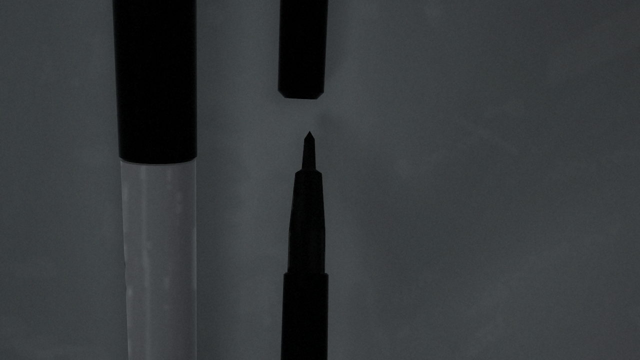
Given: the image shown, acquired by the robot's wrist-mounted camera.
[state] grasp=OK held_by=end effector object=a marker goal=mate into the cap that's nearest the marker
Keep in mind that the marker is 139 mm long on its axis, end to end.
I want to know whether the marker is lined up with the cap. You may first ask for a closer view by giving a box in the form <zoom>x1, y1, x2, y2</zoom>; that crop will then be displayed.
<zoom>210, 30, 440, 260</zoom>
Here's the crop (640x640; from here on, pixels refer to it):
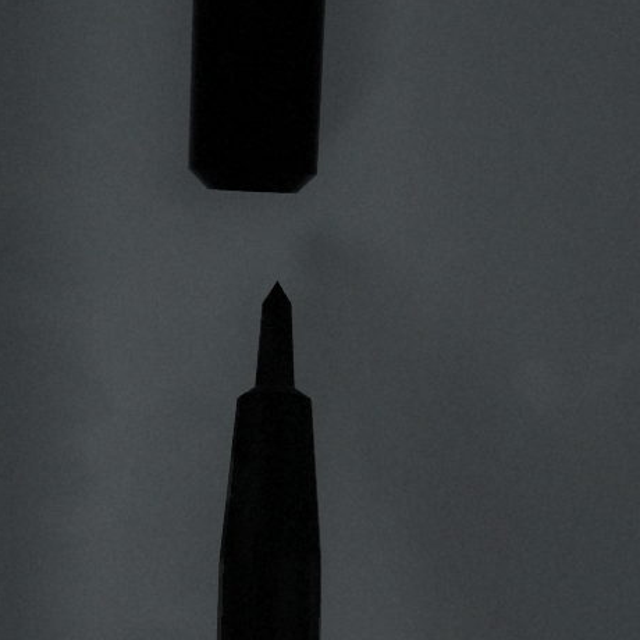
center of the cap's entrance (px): [252, 190]
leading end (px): [277, 280]
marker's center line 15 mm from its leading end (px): [273, 461]
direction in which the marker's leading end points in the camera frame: [0.02, -0.98, 0.21]
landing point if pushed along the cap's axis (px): [281, 191]

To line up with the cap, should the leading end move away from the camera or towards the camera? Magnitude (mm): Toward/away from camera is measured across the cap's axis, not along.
Unclear from this view: probably between 18.0 mm towards and 2.0 mm away. A closer look or another angle would help.

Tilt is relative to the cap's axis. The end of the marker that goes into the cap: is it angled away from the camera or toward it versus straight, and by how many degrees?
Away from the camera, 24°

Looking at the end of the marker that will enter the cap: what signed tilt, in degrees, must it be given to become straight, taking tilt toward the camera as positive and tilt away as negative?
24°

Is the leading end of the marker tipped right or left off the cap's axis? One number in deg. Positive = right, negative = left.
-1
